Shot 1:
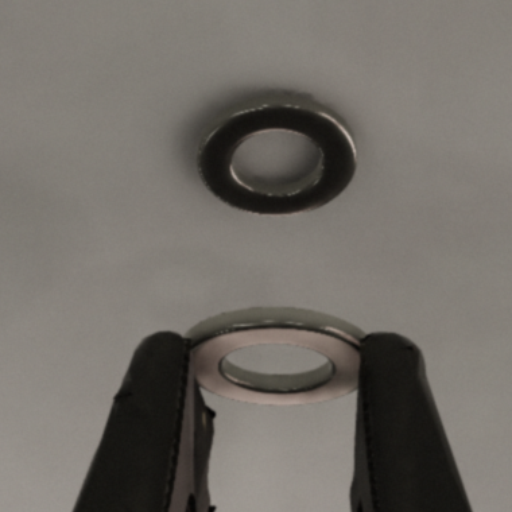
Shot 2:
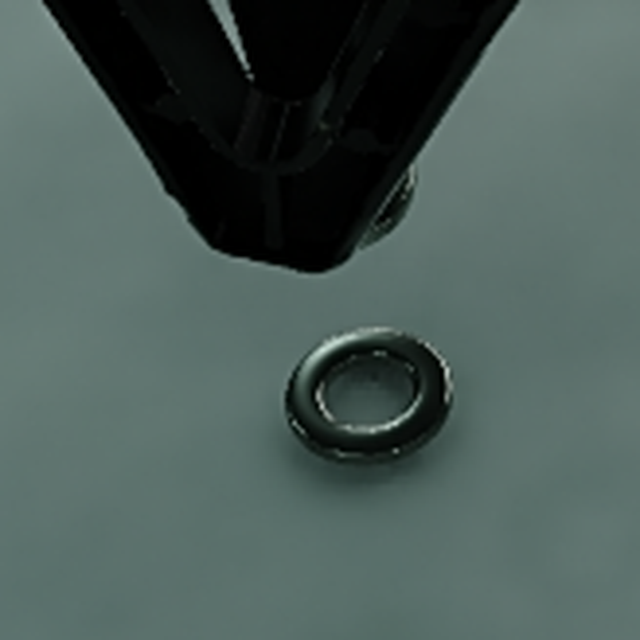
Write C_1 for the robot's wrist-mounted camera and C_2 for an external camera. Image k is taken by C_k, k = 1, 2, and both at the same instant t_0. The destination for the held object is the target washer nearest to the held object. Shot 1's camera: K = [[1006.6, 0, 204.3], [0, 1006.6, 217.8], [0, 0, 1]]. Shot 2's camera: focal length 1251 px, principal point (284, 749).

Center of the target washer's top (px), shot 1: (276, 165)
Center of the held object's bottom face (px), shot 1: (276, 351)
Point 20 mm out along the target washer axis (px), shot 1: (278, 297)
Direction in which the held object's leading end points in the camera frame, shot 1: [0.05, -0.84, 0.54]
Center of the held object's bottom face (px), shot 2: (314, 181)
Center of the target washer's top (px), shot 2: (367, 389)
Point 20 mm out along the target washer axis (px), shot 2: (350, 253)
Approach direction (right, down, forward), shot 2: [0.14, 0.44, 0.89]
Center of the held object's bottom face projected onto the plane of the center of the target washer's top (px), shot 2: (344, 388)
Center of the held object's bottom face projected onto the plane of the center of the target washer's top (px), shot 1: (274, 149)
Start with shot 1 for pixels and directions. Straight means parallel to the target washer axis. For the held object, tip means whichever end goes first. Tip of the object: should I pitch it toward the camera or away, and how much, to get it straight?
Away, 8°
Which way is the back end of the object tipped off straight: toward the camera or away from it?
The back end is tipped away from the camera.
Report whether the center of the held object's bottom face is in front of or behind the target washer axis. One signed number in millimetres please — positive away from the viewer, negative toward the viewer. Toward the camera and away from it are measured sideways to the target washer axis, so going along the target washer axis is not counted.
-2.7
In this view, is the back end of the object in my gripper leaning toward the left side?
Yes
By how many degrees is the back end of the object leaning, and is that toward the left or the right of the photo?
2°, toward the left.
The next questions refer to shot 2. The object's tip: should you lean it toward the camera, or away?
toward
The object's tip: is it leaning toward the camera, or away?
away
